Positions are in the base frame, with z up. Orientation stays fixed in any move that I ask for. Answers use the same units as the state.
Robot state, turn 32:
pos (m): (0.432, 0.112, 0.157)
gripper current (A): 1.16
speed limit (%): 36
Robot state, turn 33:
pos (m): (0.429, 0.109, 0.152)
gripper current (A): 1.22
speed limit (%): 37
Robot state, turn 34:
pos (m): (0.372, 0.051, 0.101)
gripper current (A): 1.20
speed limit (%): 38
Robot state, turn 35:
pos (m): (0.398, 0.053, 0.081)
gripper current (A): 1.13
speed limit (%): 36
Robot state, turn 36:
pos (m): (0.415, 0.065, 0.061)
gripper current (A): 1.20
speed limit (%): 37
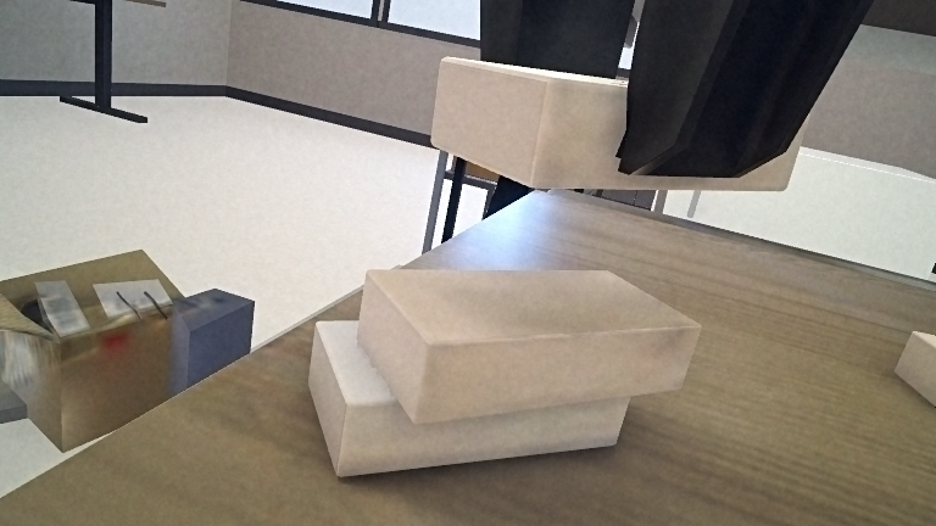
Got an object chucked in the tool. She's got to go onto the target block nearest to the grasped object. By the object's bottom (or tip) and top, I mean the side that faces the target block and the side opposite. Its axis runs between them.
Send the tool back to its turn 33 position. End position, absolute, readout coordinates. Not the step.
(0.429, 0.109, 0.152)
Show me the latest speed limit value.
37%
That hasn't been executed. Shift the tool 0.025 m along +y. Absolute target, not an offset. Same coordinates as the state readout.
(0.415, 0.090, 0.061)
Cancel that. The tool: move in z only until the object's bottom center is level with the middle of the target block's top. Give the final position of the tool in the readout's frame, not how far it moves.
(0.415, 0.065, 0.035)
